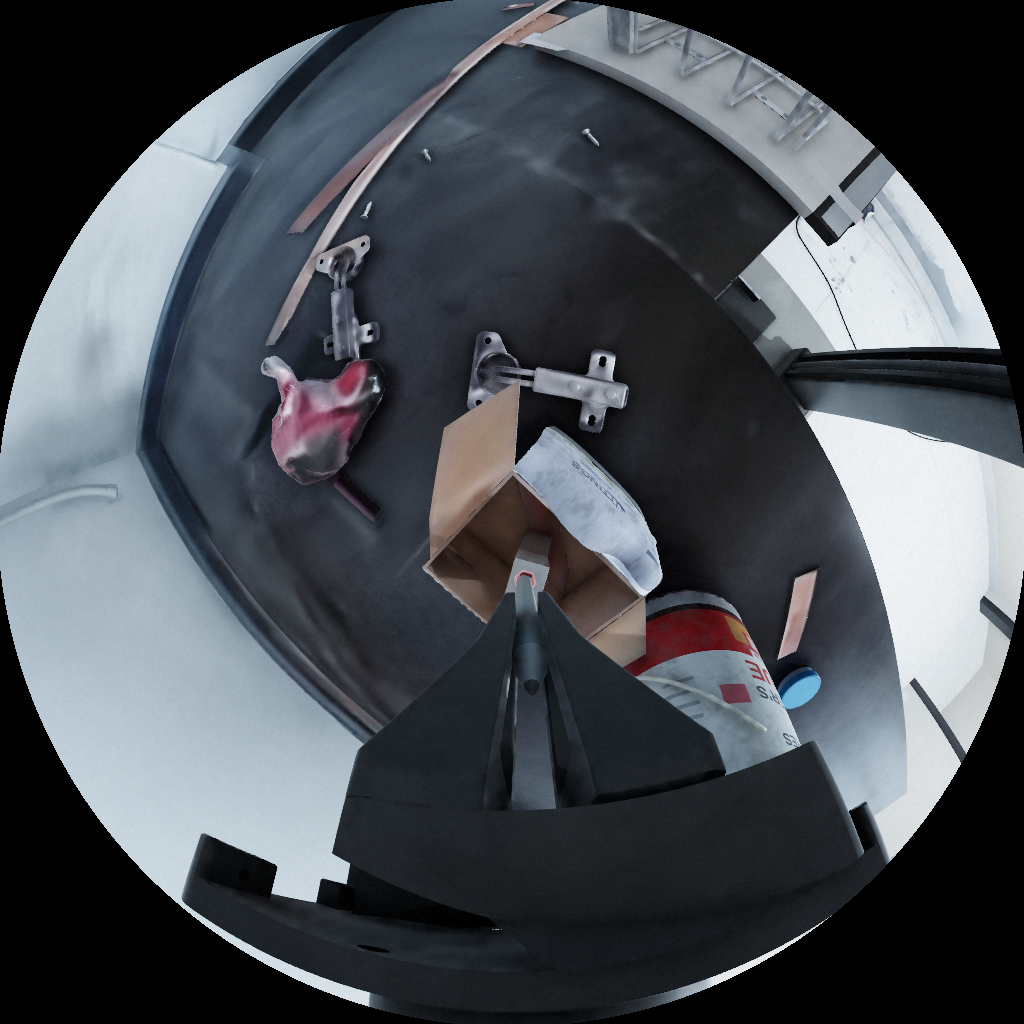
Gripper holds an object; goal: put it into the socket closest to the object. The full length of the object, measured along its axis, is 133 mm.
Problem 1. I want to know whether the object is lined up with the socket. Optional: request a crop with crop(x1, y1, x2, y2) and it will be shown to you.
crop(480, 520, 580, 620)
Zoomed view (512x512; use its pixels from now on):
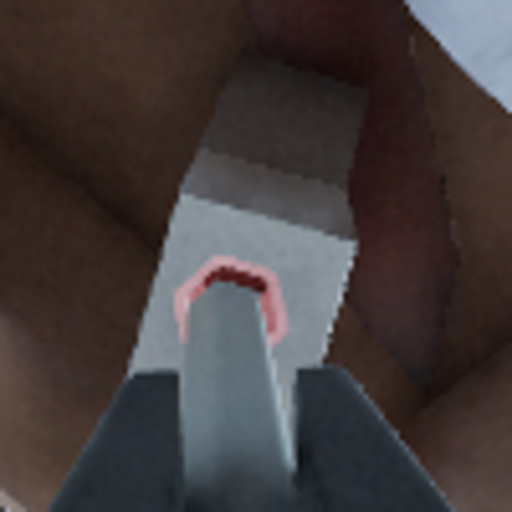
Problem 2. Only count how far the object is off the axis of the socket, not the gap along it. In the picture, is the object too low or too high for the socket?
It's too high in the picture.
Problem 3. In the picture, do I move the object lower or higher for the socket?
Move it lower in the picture.
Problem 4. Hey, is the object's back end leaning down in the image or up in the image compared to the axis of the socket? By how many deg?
up, 2°
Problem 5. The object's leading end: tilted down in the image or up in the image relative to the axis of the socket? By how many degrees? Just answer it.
down, 2°
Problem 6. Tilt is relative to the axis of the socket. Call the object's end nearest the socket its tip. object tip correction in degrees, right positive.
3
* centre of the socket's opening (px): x=230, y=313
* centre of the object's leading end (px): x=226, y=319
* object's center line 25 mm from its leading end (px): x=229, y=361
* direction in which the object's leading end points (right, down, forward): [0.02, 0.04, 1.00]
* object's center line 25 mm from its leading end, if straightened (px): x=217, y=371
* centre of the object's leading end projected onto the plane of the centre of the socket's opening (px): x=230, y=293
